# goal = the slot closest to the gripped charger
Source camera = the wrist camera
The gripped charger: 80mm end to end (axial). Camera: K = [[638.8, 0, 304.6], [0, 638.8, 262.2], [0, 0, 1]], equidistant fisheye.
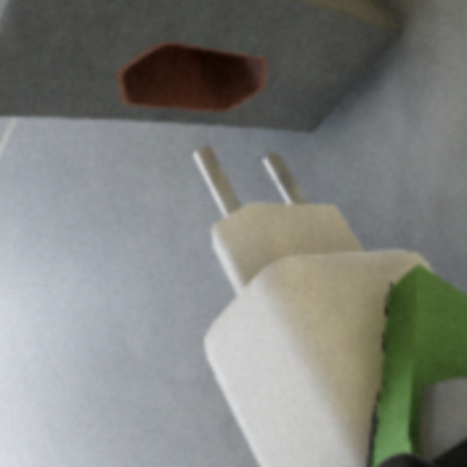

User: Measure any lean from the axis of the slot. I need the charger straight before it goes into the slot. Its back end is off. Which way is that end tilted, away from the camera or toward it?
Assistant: Toward the camera.
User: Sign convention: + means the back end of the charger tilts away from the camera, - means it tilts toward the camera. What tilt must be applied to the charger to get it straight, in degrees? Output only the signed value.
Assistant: +3.6
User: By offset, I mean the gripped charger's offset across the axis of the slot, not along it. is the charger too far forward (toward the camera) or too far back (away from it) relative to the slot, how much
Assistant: too far back, 13.6 mm
